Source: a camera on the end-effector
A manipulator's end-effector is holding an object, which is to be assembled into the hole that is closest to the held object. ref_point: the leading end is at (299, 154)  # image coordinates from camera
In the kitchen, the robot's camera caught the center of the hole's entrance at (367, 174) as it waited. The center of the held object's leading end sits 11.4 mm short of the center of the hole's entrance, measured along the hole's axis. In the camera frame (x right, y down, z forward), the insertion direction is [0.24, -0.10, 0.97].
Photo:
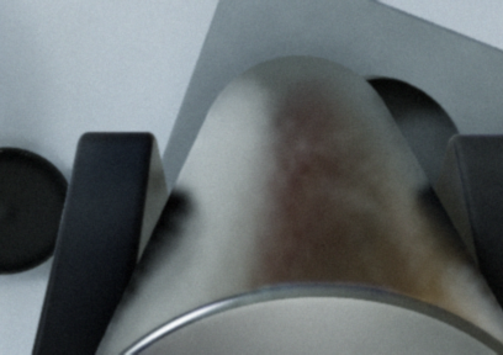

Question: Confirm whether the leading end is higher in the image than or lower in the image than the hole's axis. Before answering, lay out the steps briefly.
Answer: Leading end at (299, 154), hole at (367, 174)
Gap along the axis ≈ 11.4 mm
Pushed straight in, it lands at (316, 149)
Its miss has a component of 24.2 px toward the top of the picture
Scale that way ≈ 5.73 px/mm
Offset = 24.2 / 5.73 = 4.2 mm
=> Higher
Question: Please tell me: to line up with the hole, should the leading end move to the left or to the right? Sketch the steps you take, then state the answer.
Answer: Leading end at (299, 154), hole at (367, 174)
Gap along the axis ≈ 11.4 mm
Pushed straight in, it lands at (316, 149)
Its miss has a component of 51.7 px to the left
Scale that way ≈ 5.63 px/mm
Offset = 51.7 / 5.63 = 9.2 mm
=> Right
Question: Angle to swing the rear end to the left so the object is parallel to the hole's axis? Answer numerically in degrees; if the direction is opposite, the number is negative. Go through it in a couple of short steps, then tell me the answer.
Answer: Leading end at (299, 154)
50 mm back along its center line: (305, 304)
If it were straight, that would be at (160, 191)
The difference has a component of 133.2 px to the right
At about 10.07 px/mm, that's 133.2 / 10.07 = 13.2 mm
Its rear end leans asin(13.2 / 50) = 15° that way, so its leading end points to the left
=> 15
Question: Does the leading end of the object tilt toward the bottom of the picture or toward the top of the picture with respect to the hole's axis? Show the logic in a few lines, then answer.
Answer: Leading end at (299, 154)
50 mm back along its center line: (305, 304)
If it were straight, that would be at (160, 191)
The difference has a component of 112.3 px toward the bottom of the picture
At about 10.48 px/mm, that's 112.3 / 10.48 = 10.7 mm
Its rear end leans asin(10.7 / 50) = 12° that way, so its leading end points toward the top of the picture
=> Up
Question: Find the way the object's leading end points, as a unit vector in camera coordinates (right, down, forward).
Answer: [-0.03, -0.31, 0.95]
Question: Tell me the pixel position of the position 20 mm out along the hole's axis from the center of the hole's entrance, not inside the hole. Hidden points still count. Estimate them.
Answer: (344, 188)
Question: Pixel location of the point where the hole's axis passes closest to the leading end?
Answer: (355, 181)
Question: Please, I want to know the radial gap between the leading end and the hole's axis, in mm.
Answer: 10.1 mm
